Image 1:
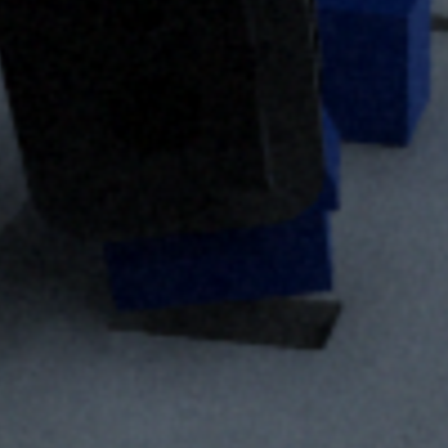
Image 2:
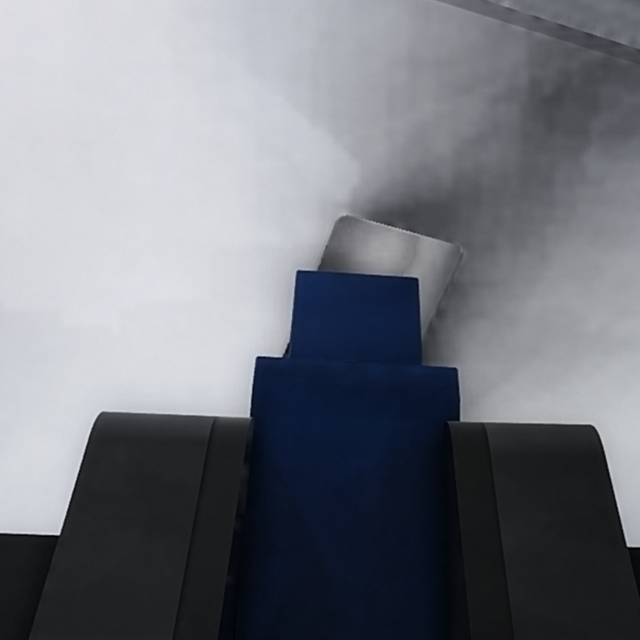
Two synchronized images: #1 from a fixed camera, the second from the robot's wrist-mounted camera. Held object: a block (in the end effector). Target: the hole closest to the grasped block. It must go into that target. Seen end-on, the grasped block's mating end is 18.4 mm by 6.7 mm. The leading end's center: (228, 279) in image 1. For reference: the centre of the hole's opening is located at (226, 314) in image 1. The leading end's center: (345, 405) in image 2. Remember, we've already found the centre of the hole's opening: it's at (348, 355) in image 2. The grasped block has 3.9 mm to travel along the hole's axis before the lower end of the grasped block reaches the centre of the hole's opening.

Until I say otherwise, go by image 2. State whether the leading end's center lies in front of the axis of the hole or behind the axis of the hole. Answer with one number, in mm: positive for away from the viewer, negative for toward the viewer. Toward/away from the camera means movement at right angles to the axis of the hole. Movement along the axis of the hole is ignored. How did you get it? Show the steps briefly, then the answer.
Image 2: leading end at (345, 405), hole at (348, 355)
Image 1: leading end at (228, 279), hole at (226, 314)
Let g be the gap along the axis, d the offset away from image 2's camera, and s the offset to the right in image 2
s ≈ 0.0 mm
In image 2 it looks 2.8 mm out along the axis: 0.66 g + 0.75 d = 2.8
In image 1 it looks 0.3 mm across the axis (right is positive): 1.0 d + 0.06 s = 0.3
Solving: g = 3.9 mm, d = 0.3 mm
Answer: 0.3

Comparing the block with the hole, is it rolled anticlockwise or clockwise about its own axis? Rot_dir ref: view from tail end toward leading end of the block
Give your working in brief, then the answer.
Across its leading end, its midline runs from (287, 402) to (403, 408)
Matched to the hole, that would run from (289, 392) to (400, 418)
So it's rolled about 13° anticlockwise
Answer: Anticlockwise

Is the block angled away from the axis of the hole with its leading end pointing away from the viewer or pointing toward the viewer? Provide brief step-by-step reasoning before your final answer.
If it were straight, the block would be seen about 44° from end-on
It's seen about 40° from end-on
Its tail end leans 44 - 40 = 4° toward the viewer, so its leading end points away from the viewer
Answer: Away
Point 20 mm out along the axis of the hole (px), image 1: (214, 124)
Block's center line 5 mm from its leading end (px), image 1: (221, 233)
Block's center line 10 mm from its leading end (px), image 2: (341, 531)
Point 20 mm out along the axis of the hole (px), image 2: (337, 636)
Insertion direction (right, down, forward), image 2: [-0.03, -0.54, 0.84]
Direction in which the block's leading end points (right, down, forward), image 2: [-0.04, -0.49, 0.87]
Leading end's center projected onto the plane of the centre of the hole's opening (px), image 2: (347, 360)
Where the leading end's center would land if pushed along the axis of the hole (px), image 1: (230, 314)

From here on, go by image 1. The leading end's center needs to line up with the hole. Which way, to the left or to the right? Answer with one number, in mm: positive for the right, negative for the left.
-0.3

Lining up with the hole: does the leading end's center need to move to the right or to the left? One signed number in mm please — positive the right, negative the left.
-0.3
